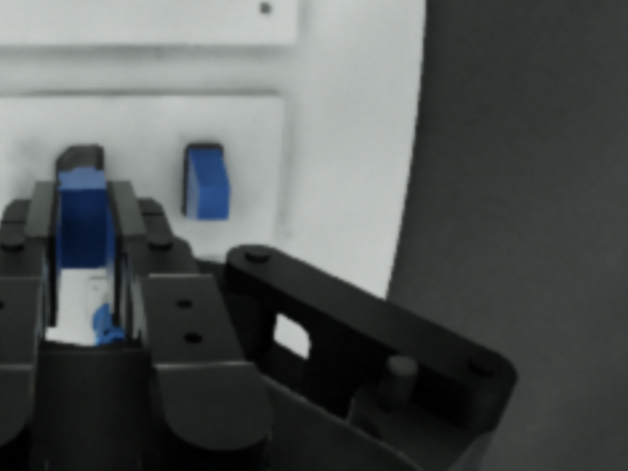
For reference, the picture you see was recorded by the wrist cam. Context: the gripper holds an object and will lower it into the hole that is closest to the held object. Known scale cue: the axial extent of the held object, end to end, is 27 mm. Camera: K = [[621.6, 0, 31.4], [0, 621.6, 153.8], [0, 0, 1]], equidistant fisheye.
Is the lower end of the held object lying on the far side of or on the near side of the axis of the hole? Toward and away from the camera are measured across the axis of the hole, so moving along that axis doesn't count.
Far side
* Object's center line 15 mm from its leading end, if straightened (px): (81, 216)

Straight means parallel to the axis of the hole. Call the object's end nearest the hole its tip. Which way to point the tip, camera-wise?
Toward the camera.

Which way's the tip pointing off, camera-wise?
Away from the camera.
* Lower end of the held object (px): (81, 196)
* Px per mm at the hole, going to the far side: 3.2
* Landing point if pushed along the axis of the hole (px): (81, 190)
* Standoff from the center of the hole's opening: 5 mm

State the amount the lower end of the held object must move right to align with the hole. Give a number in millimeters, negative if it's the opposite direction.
0
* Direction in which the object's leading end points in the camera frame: [0.06, -0.23, 0.97]
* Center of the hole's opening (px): (79, 182)
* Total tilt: 3°
